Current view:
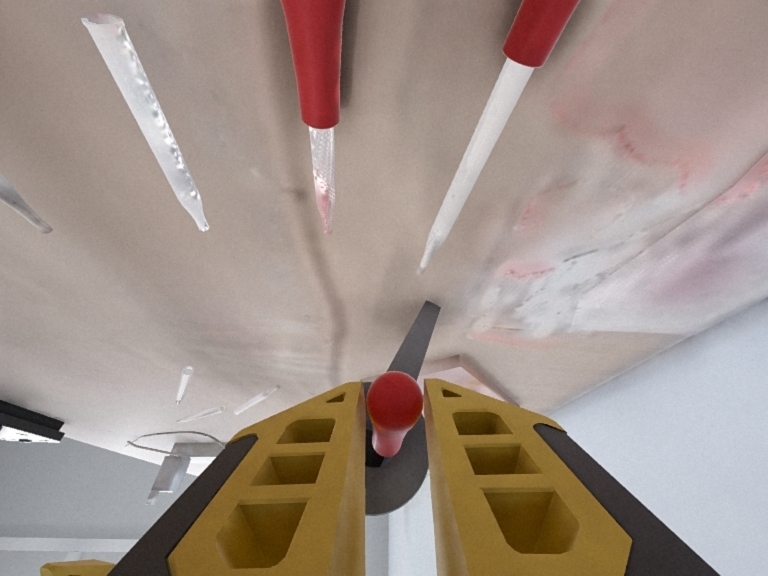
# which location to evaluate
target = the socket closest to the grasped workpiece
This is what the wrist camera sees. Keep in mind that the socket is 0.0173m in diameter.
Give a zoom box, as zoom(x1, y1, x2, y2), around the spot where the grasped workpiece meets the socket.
zoom(320, 370, 470, 520)
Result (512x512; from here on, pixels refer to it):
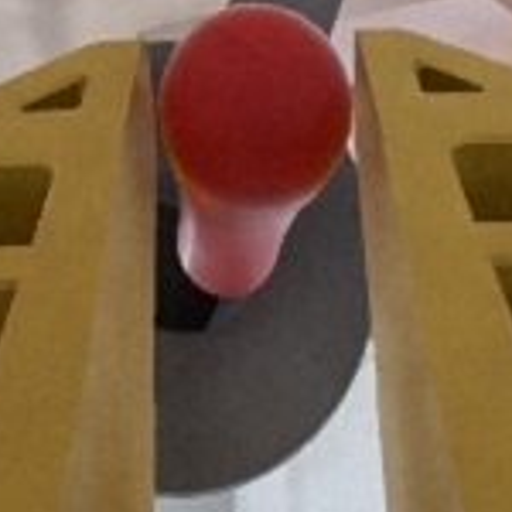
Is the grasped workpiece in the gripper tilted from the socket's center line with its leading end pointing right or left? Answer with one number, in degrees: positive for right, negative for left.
7
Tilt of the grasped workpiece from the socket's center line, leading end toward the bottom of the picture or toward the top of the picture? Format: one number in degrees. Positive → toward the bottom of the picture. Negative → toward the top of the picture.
7
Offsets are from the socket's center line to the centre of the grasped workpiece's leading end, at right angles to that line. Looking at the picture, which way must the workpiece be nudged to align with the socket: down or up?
Up
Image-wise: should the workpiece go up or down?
Up
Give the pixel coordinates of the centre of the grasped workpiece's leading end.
x=227, y=243
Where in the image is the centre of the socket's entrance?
x=184, y=239
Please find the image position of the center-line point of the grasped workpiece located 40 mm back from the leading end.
x=263, y=63
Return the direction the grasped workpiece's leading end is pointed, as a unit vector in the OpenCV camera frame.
[-0.06, 0.71, 0.70]
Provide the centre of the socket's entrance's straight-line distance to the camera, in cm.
12.1 cm
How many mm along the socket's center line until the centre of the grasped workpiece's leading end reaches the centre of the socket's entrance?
Unclear from nearly end-on: probably 0 to 12 mm. A look from the side would help.
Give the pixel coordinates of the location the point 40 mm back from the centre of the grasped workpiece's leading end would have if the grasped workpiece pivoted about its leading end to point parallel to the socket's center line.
x=333, y=133
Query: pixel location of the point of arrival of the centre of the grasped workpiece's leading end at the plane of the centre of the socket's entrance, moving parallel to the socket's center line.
x=218, y=252
